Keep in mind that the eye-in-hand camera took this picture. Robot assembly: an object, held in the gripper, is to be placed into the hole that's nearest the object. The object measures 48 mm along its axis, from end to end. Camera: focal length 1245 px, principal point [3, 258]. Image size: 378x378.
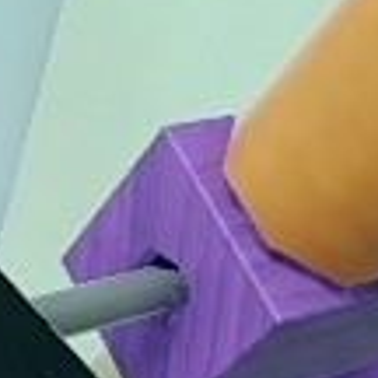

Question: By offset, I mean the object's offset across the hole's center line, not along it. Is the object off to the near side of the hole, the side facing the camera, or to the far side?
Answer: near
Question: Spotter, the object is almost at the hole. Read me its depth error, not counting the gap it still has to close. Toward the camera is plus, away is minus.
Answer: +4.4 mm
